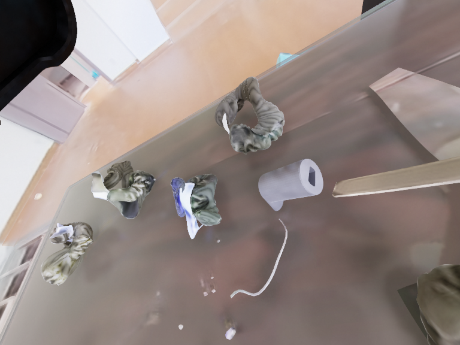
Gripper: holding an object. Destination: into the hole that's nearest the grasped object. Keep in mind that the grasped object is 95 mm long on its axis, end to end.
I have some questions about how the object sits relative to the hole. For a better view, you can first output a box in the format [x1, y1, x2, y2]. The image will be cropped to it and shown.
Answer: [280, 110, 450, 280]
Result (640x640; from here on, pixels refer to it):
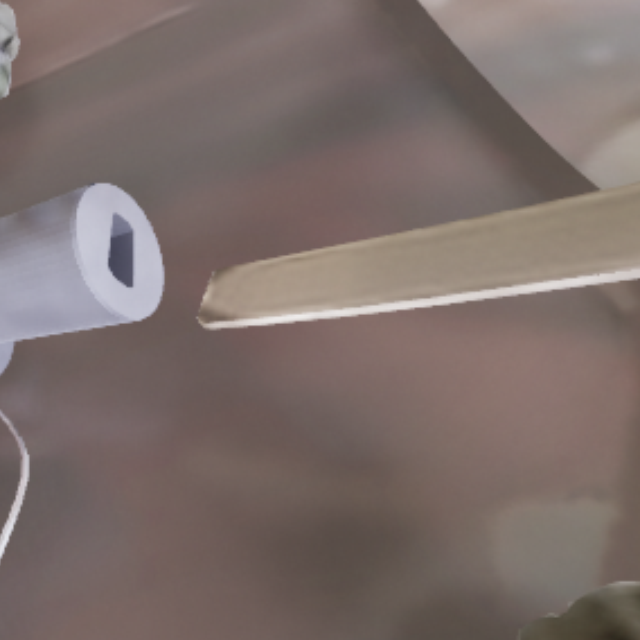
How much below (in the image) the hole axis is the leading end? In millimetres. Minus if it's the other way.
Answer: 7.4
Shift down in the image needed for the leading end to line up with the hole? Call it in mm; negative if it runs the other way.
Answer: -7.4
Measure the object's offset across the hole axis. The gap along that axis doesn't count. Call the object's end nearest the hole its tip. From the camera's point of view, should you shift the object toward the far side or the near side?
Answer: The far side
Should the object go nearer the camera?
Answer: No
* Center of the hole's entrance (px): (121, 249)
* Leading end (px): (198, 303)
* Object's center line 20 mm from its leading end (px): (479, 254)
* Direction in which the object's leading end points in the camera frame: [-0.52, 0.27, 0.81]
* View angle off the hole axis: 60°
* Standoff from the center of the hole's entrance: 9.4 mm
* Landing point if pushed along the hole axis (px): (111, 318)
